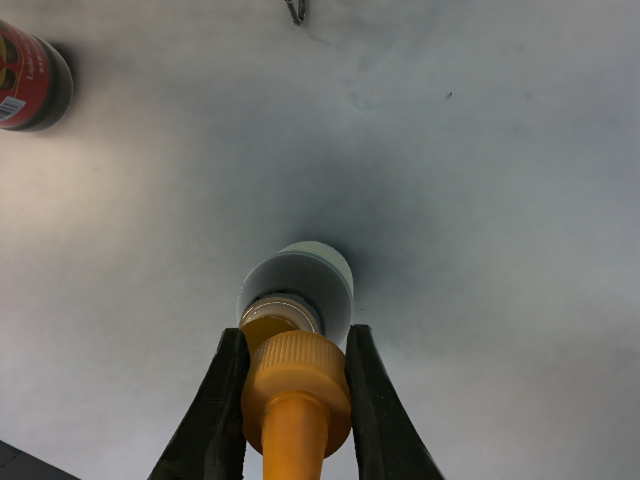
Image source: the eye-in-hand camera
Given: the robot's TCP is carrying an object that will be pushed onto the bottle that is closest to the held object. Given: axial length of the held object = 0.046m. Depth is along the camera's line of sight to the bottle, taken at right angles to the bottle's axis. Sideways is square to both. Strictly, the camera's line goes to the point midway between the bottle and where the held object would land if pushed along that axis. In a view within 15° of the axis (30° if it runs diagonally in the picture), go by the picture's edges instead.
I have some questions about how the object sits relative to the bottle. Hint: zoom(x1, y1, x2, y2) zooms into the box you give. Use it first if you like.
zoom(150, 240, 390, 480)
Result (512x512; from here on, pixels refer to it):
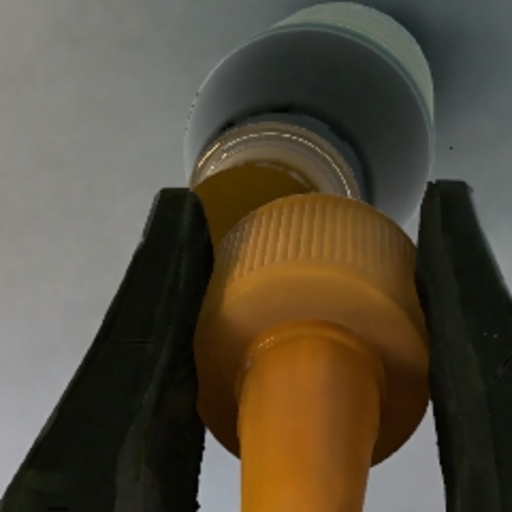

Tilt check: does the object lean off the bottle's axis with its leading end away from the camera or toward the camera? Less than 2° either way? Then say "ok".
Toward

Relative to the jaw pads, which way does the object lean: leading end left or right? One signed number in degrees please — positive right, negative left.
+1

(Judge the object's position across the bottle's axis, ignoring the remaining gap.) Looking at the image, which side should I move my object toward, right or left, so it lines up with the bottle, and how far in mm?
Left, 11.7 mm

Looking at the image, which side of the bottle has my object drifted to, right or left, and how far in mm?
Right, 11.7 mm

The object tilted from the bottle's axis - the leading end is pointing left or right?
Left
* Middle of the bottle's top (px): (252, 245)
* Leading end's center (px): (318, 292)
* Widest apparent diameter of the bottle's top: 165 px
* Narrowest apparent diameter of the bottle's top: 157 px
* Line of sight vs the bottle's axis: 21°
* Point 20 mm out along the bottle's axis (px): (224, 292)
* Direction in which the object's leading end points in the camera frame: [0.00, -0.25, 0.97]
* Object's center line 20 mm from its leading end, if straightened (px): (298, 354)
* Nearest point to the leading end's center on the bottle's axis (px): (233, 277)
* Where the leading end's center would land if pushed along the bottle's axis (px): (329, 258)
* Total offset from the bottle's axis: 12.1 mm
